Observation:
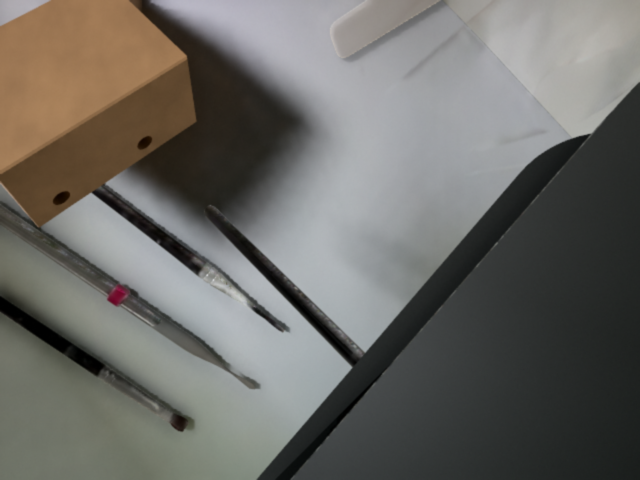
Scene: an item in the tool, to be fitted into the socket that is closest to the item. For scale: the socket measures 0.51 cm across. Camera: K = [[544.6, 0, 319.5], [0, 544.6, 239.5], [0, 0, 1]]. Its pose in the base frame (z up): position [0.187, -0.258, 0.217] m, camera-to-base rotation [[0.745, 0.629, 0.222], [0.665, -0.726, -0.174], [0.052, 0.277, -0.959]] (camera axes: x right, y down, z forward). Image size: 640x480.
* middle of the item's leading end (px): x=206, y=208
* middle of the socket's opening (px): x=144, y=142
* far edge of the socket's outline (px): x=148, y=146
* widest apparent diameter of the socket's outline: 18 px
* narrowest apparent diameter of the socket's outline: 10 px
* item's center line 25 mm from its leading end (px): x=262, y=263
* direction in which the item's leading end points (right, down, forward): [-0.68, -0.62, 0.39]
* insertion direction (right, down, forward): [-0.70, -0.69, 0.21]
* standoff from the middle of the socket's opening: 28 mm
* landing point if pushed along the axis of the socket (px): x=147, y=146
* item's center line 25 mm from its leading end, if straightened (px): x=265, y=268
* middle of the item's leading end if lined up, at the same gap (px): x=205, y=205
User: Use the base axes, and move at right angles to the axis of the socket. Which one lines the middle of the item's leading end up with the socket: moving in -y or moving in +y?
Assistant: +y
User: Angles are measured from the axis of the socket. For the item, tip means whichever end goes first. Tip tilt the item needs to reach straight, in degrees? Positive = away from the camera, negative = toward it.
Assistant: -11°
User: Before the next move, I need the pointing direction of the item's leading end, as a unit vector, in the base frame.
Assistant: [-0.81, -0.07, -0.58]
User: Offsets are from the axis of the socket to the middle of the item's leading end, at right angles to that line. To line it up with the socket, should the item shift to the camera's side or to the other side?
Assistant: the camera's side
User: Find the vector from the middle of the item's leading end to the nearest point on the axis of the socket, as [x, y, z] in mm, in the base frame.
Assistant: [-0.9, 0.9, 1.9]
